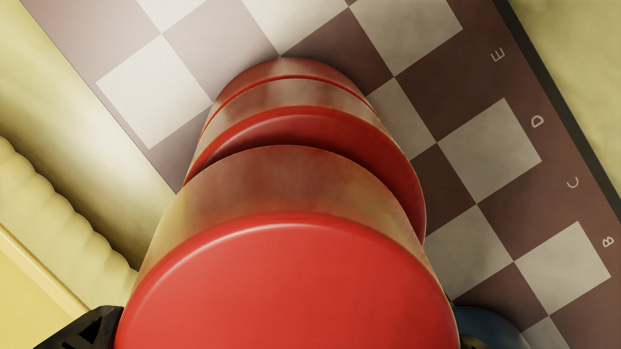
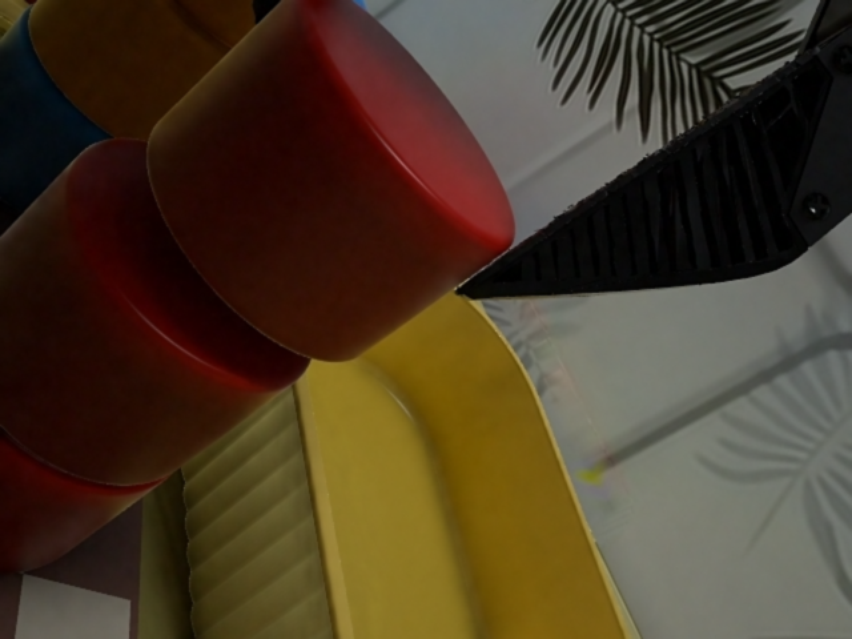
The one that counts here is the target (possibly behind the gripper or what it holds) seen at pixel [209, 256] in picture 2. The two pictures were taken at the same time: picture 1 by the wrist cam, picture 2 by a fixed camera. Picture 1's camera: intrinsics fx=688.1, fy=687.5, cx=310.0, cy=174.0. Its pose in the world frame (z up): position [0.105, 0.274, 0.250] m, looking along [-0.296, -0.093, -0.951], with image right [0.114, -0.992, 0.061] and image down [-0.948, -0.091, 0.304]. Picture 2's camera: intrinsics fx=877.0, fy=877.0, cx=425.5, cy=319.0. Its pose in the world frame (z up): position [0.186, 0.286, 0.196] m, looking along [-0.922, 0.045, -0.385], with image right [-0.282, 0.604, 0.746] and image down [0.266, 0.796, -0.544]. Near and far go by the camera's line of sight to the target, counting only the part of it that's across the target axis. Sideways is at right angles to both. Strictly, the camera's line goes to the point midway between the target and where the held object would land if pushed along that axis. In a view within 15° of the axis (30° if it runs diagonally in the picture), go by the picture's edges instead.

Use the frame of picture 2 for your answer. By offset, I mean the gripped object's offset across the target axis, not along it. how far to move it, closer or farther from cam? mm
closer, 4.5 mm
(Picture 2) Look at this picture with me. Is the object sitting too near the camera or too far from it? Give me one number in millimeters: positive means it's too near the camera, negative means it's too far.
-4.5 mm
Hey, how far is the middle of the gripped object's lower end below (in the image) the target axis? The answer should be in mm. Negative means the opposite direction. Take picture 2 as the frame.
4.4
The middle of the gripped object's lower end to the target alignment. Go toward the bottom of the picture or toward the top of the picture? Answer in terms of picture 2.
up
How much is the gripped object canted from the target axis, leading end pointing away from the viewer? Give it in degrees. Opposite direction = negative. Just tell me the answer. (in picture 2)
-1
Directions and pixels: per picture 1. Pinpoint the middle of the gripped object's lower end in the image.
[284, 268]
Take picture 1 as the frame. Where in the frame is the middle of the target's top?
[302, 231]
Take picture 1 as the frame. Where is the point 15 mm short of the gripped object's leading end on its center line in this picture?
[286, 306]
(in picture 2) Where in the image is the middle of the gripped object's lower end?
[266, 239]
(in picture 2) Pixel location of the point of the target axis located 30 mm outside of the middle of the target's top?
[327, 152]
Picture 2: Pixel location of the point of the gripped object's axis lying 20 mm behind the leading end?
[346, 172]
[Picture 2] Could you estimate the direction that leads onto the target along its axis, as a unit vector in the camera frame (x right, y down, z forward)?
[-0.75, 0.54, 0.38]
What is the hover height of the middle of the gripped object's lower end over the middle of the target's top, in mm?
8.3
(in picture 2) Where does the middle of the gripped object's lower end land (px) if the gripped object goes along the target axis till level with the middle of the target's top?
[235, 265]
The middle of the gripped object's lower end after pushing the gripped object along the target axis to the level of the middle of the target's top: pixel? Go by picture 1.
[283, 252]
